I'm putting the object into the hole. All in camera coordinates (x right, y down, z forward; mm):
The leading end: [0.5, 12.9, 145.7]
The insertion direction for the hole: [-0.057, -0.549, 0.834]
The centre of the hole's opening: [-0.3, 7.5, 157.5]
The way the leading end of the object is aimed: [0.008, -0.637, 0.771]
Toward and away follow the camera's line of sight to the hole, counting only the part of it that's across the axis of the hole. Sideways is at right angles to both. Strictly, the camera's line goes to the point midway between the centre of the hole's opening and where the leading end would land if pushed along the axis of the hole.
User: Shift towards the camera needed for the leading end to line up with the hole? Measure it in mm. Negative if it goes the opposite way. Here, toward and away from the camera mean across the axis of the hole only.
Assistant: -1.9
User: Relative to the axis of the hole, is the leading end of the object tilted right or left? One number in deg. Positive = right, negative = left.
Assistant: 4.2
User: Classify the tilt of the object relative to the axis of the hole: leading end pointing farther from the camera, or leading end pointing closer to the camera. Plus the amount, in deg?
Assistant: Closer, 5.9 deg
